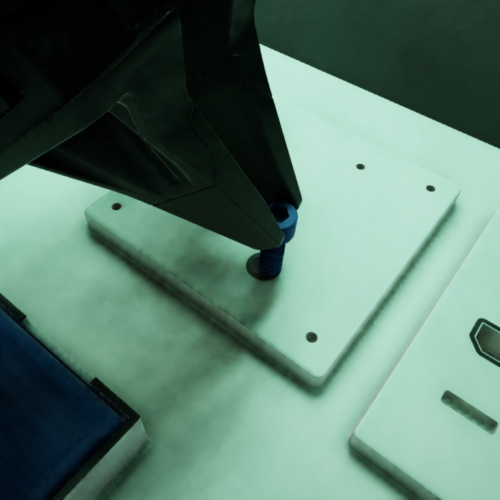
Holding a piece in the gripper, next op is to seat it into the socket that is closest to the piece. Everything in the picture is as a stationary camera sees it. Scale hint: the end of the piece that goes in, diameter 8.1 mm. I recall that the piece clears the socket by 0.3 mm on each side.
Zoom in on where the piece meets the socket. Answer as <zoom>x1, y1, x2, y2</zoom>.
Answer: <zoom>210, 190, 330, 310</zoom>
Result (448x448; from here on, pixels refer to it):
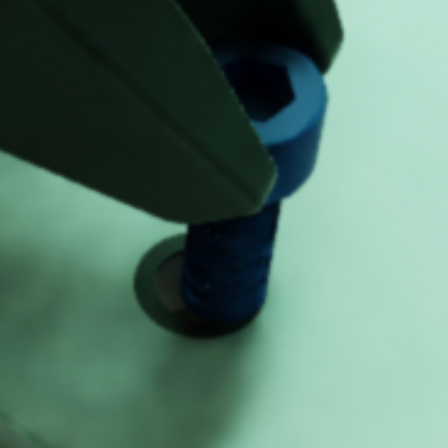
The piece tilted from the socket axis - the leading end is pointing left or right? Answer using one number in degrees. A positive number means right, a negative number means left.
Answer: -1
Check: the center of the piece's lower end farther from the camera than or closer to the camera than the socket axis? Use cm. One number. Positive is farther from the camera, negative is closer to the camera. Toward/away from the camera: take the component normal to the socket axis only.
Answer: -0.1
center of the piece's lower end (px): (222, 290)
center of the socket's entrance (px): (200, 283)
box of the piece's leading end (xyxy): [180, 256, 265, 325]
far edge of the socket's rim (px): (204, 247)
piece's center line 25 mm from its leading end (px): (248, 114)
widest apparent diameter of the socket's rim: 93 px
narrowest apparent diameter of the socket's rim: 73 px
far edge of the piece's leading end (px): (226, 256)
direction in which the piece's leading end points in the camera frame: [-0.05, 0.62, 0.78]
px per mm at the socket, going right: 10.5
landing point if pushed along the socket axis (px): (222, 296)
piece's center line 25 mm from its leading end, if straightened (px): (244, 111)
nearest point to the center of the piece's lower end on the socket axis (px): (201, 278)
